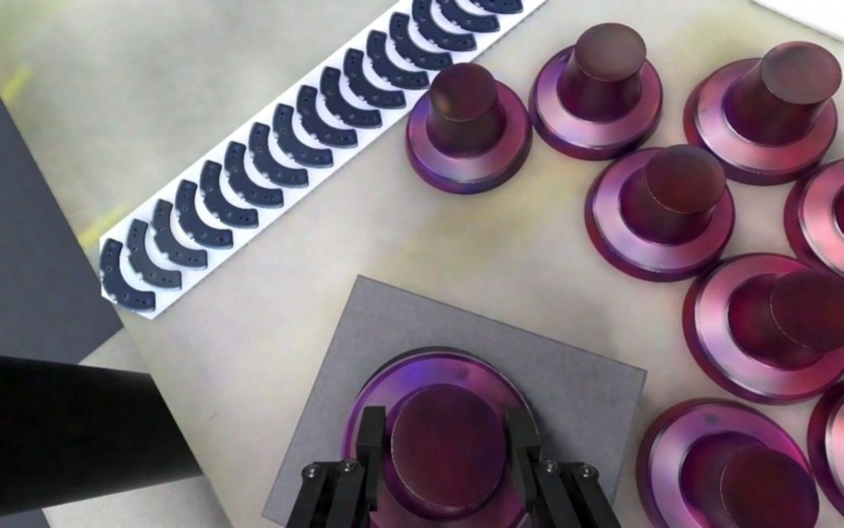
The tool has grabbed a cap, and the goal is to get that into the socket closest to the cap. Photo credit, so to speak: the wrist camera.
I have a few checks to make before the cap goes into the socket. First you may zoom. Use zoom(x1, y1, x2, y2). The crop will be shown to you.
zoom(260, 178, 610, 528)
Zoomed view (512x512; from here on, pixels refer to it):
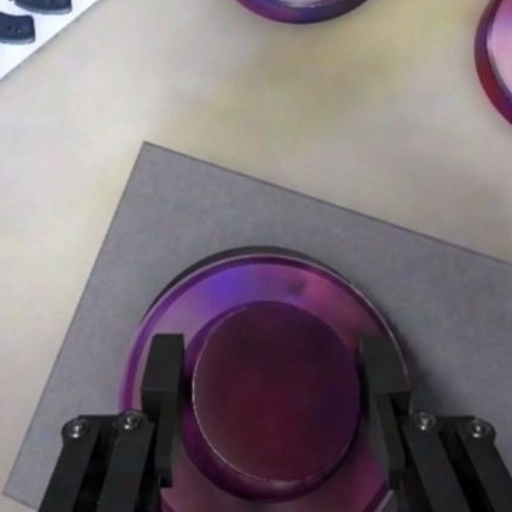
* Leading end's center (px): x=265, y=399
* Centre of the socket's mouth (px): x=258, y=381
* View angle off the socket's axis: 6.9°
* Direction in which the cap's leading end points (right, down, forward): [-0.02, 0.38, 0.92]

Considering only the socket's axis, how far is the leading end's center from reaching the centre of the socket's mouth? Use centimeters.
Can't tell exactly from nearly end-on: roughly 1.60 to 4.10 cm. A look from the side would settle it.
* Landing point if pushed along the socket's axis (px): x=272, y=395
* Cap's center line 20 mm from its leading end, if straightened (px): x=256, y=405

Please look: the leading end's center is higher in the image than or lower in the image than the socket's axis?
Lower

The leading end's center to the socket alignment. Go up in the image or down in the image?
Up

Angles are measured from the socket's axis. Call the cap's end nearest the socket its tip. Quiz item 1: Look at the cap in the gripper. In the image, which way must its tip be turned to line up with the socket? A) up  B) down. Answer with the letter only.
A

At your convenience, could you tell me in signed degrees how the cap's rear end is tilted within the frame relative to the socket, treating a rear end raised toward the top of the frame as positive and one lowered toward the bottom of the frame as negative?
+6.1°

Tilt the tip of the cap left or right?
Right

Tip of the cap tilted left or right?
Left
